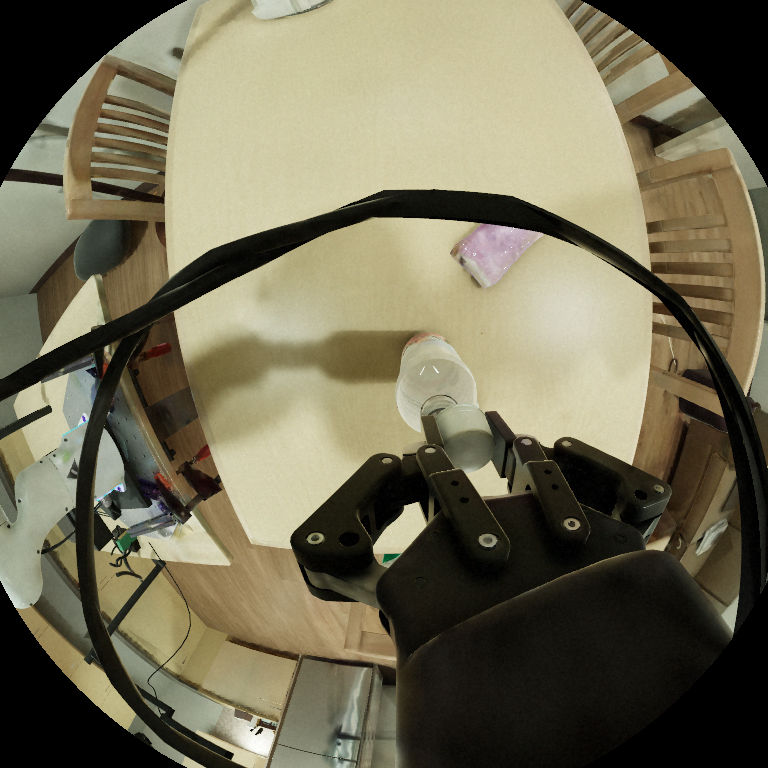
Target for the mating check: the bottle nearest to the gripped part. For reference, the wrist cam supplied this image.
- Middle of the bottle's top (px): (442, 426)
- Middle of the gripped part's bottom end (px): (459, 426)
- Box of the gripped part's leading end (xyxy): [431, 402, 486, 447]
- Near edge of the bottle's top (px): (437, 408)
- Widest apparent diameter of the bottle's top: 41 px
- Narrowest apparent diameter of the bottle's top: 37 px
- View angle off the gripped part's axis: 39°
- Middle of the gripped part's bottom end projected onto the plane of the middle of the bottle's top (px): (457, 419)
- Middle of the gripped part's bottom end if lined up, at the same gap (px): (444, 434)
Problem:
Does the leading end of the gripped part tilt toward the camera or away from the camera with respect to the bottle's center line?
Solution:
Toward
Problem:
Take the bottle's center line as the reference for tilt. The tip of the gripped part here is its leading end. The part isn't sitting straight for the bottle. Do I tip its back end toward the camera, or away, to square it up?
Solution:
Toward
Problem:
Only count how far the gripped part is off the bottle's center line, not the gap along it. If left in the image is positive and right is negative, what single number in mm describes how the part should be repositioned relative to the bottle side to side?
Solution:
+9.4 mm
